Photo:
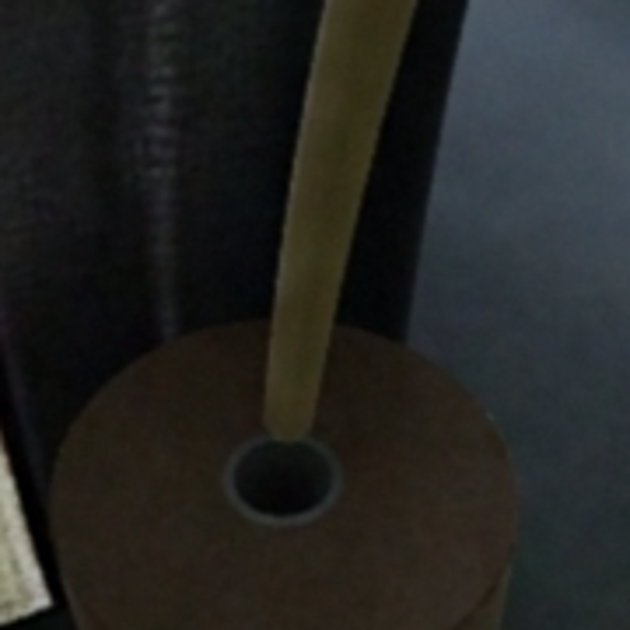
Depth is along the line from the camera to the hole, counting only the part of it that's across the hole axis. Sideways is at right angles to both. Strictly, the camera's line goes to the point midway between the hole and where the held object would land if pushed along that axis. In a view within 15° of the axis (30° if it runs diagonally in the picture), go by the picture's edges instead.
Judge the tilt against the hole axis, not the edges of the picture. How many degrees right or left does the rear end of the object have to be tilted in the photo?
6° left.
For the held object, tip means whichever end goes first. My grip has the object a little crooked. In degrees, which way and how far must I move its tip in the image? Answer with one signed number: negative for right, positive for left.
-6°
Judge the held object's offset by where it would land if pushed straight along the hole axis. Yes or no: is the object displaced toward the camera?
No
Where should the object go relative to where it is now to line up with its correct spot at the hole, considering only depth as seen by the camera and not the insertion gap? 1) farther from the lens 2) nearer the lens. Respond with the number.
2
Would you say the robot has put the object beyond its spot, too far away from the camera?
Yes
